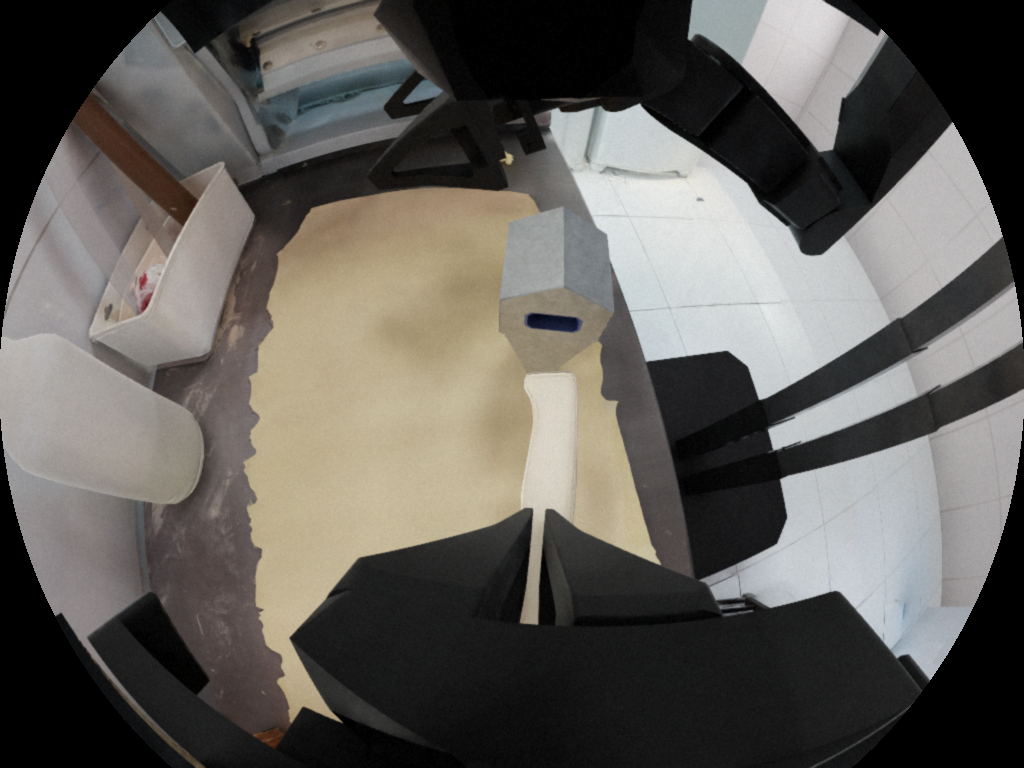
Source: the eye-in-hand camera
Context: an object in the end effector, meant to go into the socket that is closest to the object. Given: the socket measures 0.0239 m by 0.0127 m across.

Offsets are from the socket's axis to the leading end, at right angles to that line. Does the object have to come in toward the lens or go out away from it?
out
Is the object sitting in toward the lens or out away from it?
in
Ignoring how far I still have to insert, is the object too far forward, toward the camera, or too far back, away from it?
It's too far forward.
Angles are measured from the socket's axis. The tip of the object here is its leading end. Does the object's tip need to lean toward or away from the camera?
It needs to lean toward the camera.
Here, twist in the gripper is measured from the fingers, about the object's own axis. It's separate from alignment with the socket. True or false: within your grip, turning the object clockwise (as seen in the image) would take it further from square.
False
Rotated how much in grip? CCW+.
+10°
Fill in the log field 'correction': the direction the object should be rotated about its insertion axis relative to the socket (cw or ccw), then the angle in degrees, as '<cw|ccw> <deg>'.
cw 18
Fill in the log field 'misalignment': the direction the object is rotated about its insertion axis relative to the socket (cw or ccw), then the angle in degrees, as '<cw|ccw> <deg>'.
ccw 18
